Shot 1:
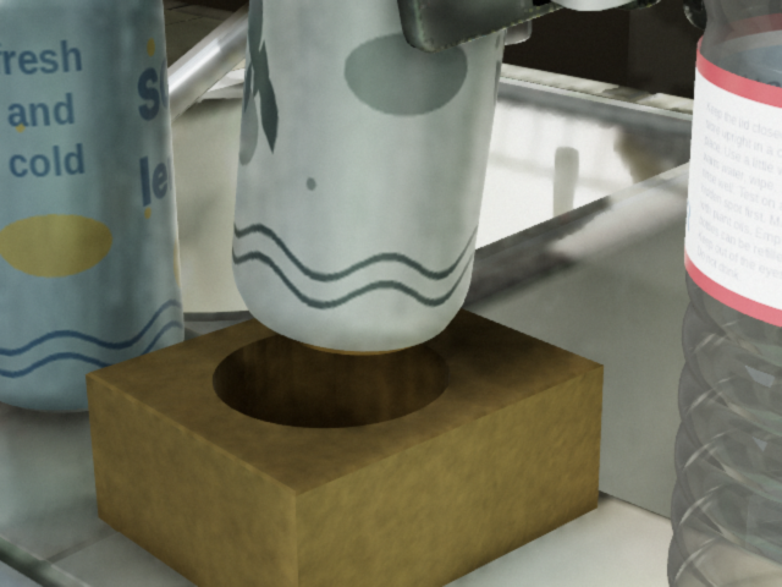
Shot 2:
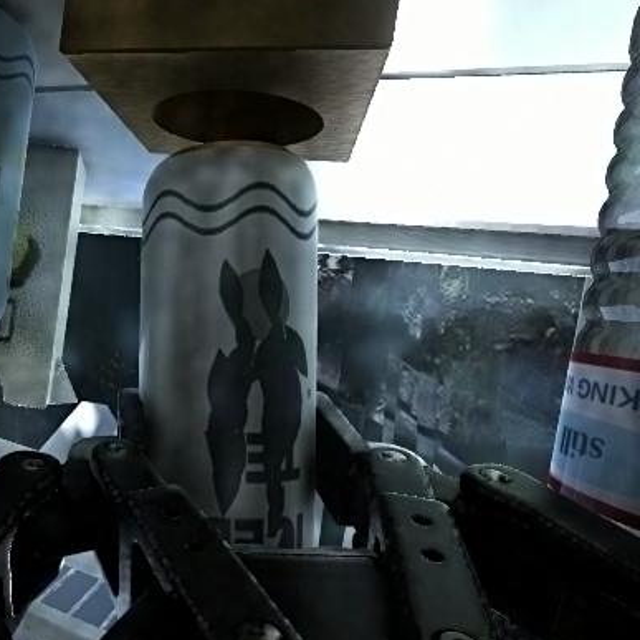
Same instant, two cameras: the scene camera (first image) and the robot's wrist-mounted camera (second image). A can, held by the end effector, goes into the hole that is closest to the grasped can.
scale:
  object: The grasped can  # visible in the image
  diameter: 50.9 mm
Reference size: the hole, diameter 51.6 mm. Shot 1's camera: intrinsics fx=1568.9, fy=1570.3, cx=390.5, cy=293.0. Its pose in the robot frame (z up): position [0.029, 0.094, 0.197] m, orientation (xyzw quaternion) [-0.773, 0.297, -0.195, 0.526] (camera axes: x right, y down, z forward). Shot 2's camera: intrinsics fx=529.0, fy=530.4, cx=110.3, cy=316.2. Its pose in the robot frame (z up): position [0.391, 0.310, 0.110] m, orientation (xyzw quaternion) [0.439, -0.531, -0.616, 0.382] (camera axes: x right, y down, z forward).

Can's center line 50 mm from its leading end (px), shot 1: [369, 93]
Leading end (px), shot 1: [346, 313]
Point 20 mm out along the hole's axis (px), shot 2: [225, 188]

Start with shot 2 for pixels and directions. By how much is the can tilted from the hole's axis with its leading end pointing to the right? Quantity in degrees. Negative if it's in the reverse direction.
-7
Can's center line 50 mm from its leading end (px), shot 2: [225, 328]
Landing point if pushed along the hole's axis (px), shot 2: [234, 118]

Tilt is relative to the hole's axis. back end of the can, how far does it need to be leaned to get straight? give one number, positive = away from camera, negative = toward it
+3°

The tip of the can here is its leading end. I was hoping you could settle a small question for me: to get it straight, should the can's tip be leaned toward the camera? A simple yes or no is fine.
Yes

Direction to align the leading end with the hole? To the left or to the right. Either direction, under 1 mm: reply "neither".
neither
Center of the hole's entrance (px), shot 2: [234, 123]
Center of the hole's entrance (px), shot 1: [331, 374]
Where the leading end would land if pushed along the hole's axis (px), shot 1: [347, 369]
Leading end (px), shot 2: [227, 162]

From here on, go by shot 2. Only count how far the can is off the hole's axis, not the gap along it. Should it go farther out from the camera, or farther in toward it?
Farther out from the camera, 4.3 mm.

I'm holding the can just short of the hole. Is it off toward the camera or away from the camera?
It's off toward the camera.

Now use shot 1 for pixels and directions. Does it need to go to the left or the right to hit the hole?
left
